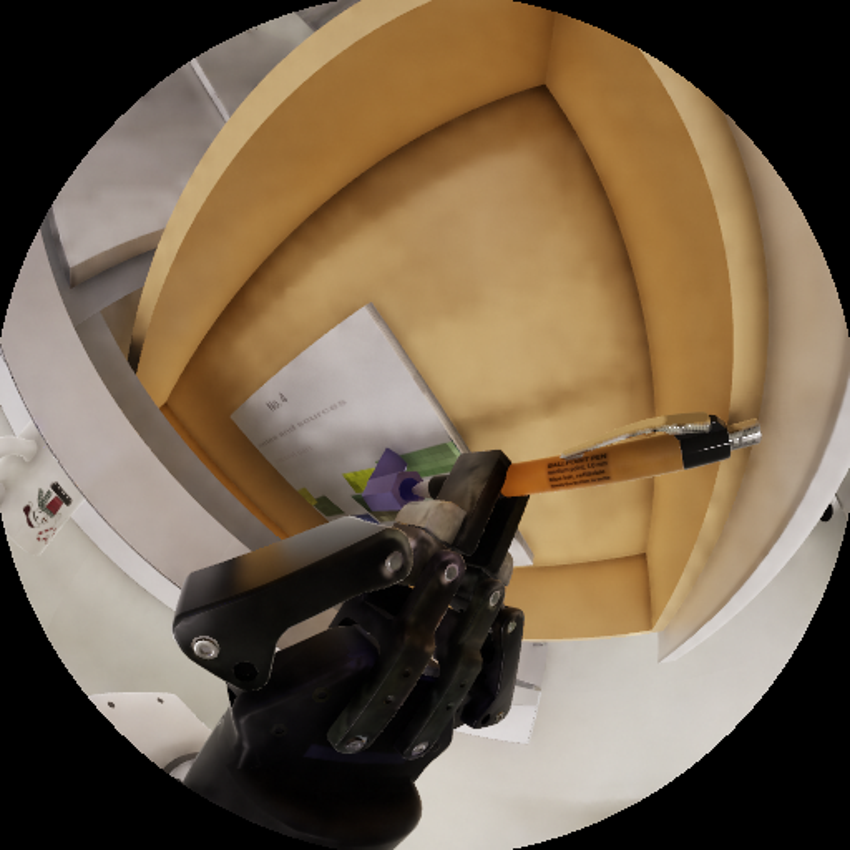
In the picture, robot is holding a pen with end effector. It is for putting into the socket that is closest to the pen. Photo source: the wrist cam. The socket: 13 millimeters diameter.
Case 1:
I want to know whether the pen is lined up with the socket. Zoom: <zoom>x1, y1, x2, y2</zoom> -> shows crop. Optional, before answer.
<zoom>340, 410, 510, 580</zoom>
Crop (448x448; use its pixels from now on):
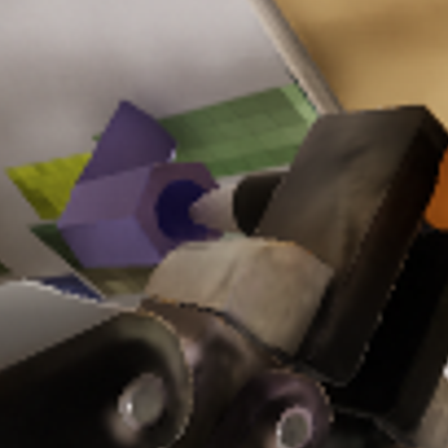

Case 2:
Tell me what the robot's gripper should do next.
Tilt the pen's back end 2.3 degrees up in the image and 7.2 degrees closer to the camera, pivoting on its leading end. Move the pen 3 mm farther from the camera. Then slide it straight in.

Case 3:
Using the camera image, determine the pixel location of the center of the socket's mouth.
(184, 211)

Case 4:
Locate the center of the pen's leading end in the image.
(196, 212)

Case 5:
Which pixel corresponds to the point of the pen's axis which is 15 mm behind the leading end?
(250, 207)

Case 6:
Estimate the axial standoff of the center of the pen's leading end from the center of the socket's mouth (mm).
9 mm

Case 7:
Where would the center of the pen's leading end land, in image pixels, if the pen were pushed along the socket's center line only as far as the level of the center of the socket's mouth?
(172, 215)
